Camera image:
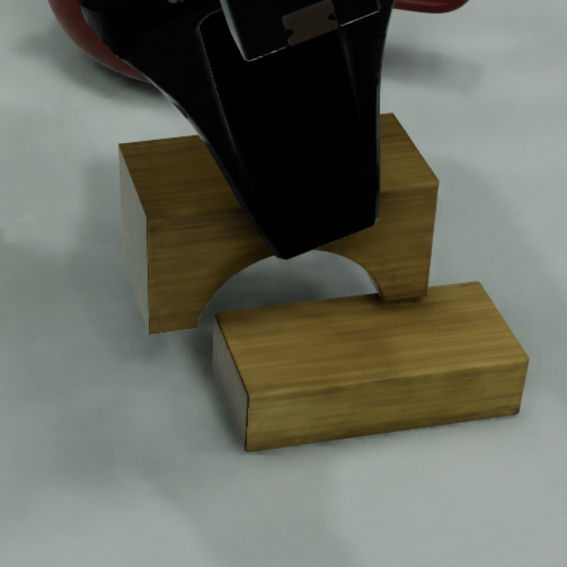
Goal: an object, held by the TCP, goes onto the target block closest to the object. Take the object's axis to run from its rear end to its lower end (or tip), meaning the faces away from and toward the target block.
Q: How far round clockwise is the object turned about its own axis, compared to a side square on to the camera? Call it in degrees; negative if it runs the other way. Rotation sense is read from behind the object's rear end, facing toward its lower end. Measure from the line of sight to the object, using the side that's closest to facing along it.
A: -16.6
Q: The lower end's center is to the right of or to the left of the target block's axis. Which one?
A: Left
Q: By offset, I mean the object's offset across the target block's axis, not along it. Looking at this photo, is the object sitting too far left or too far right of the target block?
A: It's sitting too far left.
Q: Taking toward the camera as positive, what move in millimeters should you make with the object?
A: 16.0 mm
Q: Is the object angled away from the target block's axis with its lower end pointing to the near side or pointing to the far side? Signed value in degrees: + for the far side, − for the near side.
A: 0.2
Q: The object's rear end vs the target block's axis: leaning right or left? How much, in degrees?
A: Left, 1.4°
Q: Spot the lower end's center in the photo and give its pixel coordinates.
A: (272, 276)
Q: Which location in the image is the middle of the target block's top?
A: (370, 334)
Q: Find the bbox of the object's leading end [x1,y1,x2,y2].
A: [121, 221, 427, 336]
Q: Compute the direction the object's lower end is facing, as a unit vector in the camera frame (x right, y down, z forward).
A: [-0.02, 0.80, 0.60]
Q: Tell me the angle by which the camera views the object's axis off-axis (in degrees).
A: 54.9°
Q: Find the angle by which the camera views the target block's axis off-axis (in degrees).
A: 53.3°
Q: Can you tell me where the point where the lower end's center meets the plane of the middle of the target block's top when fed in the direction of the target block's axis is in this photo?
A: (272, 279)
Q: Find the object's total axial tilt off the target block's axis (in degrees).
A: 1.4°
